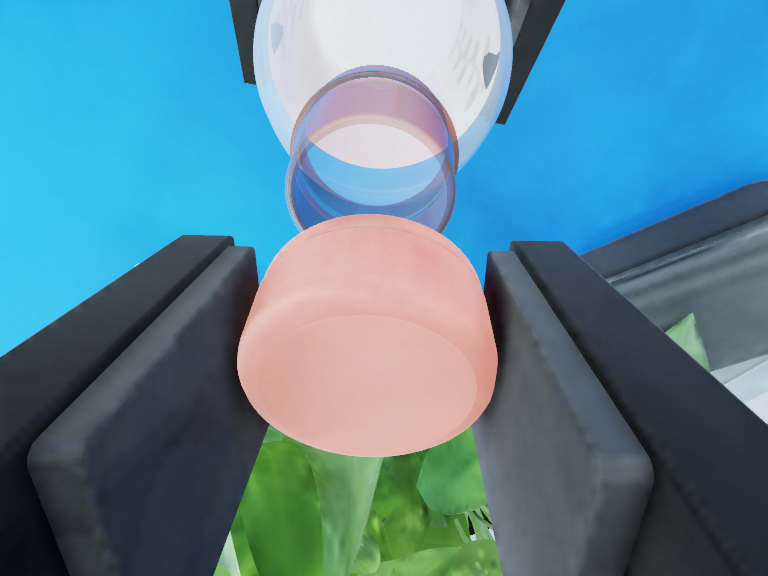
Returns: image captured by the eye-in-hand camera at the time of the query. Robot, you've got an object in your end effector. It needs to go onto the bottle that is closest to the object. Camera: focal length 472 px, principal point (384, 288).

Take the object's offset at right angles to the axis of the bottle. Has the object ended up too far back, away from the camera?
Yes

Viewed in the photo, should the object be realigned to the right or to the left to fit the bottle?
Left

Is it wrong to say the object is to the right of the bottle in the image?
No

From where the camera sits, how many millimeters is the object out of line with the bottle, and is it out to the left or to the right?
1.5 mm, to the right
